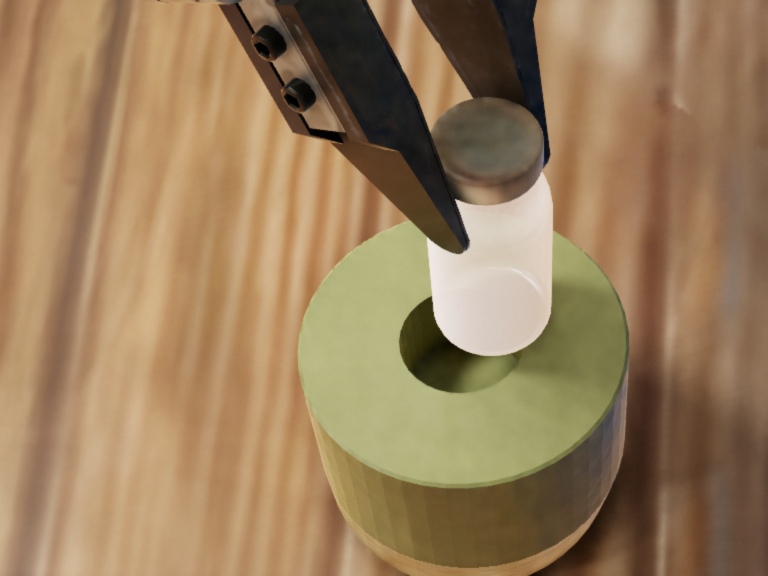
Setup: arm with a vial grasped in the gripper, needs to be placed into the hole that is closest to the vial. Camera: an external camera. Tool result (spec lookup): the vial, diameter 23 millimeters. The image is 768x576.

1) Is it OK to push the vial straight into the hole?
Not yet. Move the vial 6.6 mm to the left and 4.3 mm toward the viewer. Then slide it straight in.
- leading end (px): x=492, y=310
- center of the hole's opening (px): x=461, y=339
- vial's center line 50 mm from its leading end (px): x=486, y=144
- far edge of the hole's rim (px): x=457, y=288
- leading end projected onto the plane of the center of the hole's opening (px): x=492, y=318
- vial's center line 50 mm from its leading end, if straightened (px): x=479, y=144
